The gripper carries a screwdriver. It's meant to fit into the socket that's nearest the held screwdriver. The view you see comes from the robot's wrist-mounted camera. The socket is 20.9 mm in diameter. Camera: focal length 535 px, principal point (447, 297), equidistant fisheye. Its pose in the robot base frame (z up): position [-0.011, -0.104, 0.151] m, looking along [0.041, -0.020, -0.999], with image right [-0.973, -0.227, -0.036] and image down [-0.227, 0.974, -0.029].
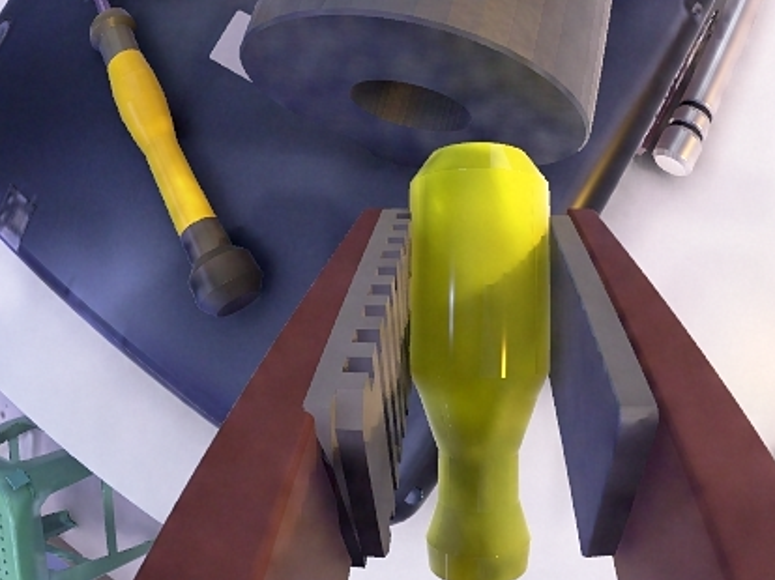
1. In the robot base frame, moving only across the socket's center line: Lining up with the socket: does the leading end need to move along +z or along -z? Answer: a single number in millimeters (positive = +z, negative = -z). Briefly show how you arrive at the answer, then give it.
Move right ≈ -11.7 mm, along [-0.99, 0.00, -0.13]
Move farther from the camera ≈ 13.9 mm, along [0.13, 0.00, -0.99]
z: -11.7 × -0.13 + 13.9 × -0.99 = -12.2 mm
Answer: -12.2
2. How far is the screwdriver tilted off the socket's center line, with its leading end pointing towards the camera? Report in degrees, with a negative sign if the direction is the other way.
-2
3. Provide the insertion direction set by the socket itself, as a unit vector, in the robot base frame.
[0.00, -1.00, 0.00]
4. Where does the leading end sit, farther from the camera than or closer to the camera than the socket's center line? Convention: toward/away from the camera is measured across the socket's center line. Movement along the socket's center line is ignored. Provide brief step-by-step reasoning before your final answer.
Leading end at (478, 156), socket at (410, 107)
Gap along the axis ≈ 9.6 mm
Pushed straight in, it lands at (492, 94)
Its miss has a component of 32.7 px closer to the camera
Scale that way ≈ 2.35 px/mm
Offset = 32.7 / 2.35 = 13.9 mm
Answer: Closer
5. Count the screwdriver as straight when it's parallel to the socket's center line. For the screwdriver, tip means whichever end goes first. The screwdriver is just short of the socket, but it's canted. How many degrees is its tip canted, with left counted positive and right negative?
+13°
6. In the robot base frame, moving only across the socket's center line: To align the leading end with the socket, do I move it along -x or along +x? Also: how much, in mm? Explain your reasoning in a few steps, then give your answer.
Move right ≈ -11.7 mm, along [-0.99, 0.00, -0.13]
Move farther from the camera ≈ 13.9 mm, along [0.13, 0.00, -0.99]
x: -11.7 × -0.99 + 13.9 × 0.13 = 13.4 mm
Answer: 13.4 mm +x
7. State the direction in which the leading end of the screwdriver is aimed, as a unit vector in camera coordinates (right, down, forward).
[0.00, -1.00, 0.04]
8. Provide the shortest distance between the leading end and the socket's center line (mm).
18.2
